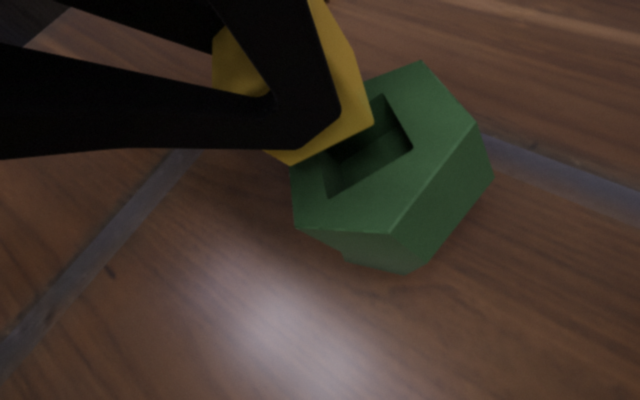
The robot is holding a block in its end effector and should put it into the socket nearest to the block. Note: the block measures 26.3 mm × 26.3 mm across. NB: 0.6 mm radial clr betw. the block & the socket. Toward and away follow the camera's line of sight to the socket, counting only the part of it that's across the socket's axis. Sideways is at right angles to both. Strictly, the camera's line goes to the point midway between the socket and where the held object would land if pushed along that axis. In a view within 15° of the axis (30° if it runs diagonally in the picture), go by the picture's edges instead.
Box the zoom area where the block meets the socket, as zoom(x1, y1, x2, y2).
zoom(230, 0, 500, 270)
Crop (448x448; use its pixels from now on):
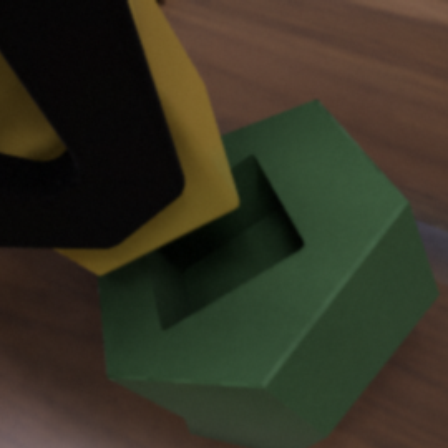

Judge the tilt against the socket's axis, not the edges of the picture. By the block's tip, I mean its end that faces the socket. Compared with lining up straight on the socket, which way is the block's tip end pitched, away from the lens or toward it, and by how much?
Away from the lens, 13°

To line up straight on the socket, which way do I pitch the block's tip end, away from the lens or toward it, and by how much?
Toward the lens, 13°

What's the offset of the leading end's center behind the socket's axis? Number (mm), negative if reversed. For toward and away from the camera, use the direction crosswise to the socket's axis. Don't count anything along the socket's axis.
4.1

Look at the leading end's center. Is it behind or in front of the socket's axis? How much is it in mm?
4.1 mm behind

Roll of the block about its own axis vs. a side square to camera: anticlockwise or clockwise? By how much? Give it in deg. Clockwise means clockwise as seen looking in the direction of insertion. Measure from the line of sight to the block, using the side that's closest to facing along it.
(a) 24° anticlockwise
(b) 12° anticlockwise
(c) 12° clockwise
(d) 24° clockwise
d

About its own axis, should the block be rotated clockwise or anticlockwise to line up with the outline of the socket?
Anticlockwise

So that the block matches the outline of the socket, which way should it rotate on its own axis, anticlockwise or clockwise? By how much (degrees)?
8° anticlockwise

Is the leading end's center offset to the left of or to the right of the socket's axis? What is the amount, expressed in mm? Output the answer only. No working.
0.6 mm left

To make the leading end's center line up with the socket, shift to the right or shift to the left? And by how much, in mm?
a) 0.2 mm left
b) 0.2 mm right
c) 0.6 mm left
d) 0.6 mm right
d

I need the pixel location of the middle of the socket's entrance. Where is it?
(209, 239)

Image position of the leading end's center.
(152, 182)

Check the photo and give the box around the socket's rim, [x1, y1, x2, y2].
[141, 152, 306, 332]

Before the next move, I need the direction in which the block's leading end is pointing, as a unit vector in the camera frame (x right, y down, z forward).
[0.53, 0.27, 0.80]

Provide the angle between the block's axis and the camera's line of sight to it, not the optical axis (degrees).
47

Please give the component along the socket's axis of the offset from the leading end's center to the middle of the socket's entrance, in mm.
14.2

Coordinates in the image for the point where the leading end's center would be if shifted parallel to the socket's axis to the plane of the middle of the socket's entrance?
(197, 231)

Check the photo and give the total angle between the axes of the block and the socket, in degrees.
13
